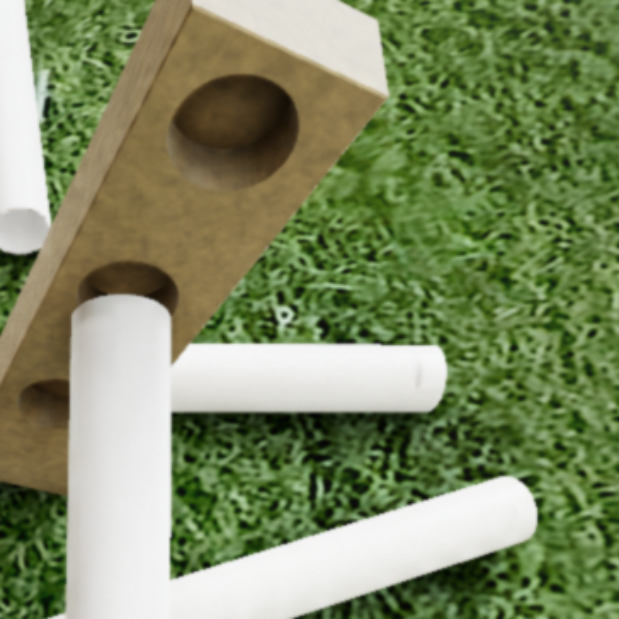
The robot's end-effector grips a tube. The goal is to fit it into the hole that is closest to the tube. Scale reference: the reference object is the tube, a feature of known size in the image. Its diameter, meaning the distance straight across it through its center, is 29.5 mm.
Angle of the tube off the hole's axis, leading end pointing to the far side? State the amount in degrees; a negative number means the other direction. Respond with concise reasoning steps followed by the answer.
If it were straight, the tube would be seen about 49° from end-on
It's seen about 63° from end-on
Its rear end leans 63 - 49 = 14° to the far side, so its leading end points to the near side
Answer: -14
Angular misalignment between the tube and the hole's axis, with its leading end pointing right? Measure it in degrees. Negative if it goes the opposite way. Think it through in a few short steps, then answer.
Leading end at (120, 319)
50 mm back along its center line: (119, 481)
If it were straight, that would be at (117, 464)
The difference has a component of 2.0 px right
At about 3.53 px/mm, that's 2.0 / 3.53 = 0.6 mm
Its rear end leans asin(0.6 / 50) = 1° that way, so its leading end points left
Answer: -1
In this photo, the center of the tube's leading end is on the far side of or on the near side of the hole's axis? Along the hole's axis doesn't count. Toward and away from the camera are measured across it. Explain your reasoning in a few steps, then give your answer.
Leading end at (120, 319), hole at (127, 299)
Gap along the axis ≈ 4.3 mm
Pushed straight in, it lands at (121, 307)
Its miss has a component of 8.1 px to the far side
Scale that way ≈ 2.37 px/mm
Offset = 8.1 / 2.37 = 3.4 mm
Answer: Far side
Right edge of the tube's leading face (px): (170, 319)
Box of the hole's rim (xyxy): [76, 260, 179, 334]
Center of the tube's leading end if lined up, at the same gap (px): (127, 311)
